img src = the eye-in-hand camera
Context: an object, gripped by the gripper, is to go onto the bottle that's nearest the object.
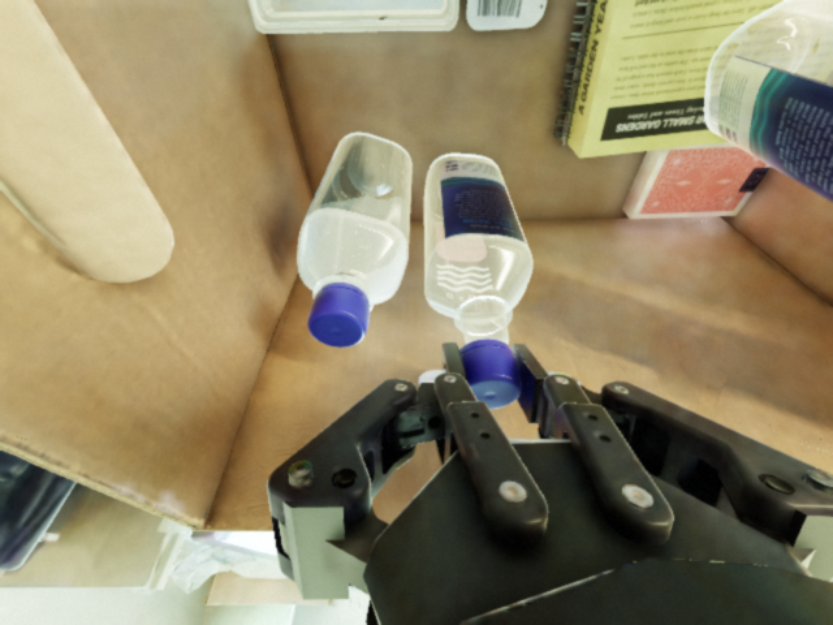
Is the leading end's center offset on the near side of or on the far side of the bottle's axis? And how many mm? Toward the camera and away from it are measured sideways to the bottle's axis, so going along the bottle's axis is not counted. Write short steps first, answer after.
Leading end at (483, 356), bottle at (487, 342)
Gap along the axis ≈ 13.3 mm
Pushed straight on, it lands at (480, 335)
Its miss has a component of 7.8 px to the near side
Scale that way ≈ 1.17 px/mm
Offset = 7.8 / 1.17 = 6.7 mm
Answer: Near side, 6.7 mm

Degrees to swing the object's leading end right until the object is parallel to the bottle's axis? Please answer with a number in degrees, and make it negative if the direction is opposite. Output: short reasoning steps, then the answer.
Leading end at (483, 356)
20 mm back along its center line: (489, 391)
If it were straight, that would be at (489, 392)
The difference has a component of 0.0 px left
At about 2.24 px/mm, that's 0.0 / 2.24 = 0.0 mm
Its rear end leans asin(0.0 / 20) = 0° that way
Answer: 0

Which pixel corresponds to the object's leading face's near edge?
(480, 338)

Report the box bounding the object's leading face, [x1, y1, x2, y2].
[455, 337, 513, 373]

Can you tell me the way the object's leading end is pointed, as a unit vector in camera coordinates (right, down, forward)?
[0.02, -0.71, 0.70]

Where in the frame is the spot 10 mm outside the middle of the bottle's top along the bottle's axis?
(489, 358)

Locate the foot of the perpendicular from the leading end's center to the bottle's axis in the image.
(490, 363)
